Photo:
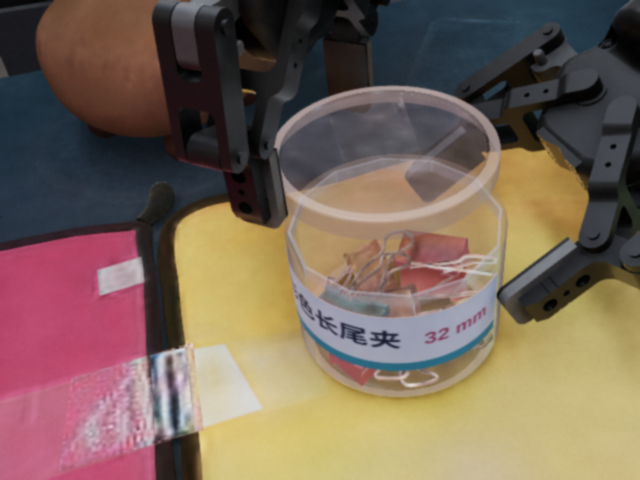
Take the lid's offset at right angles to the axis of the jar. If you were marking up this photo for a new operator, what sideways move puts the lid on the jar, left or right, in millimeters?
Right, 3.4 mm
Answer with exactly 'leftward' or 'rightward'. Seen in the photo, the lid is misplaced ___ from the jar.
leftward
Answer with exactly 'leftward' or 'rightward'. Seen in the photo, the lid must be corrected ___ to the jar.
rightward
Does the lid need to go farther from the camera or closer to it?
Closer to the camera, by 23.8 mm.
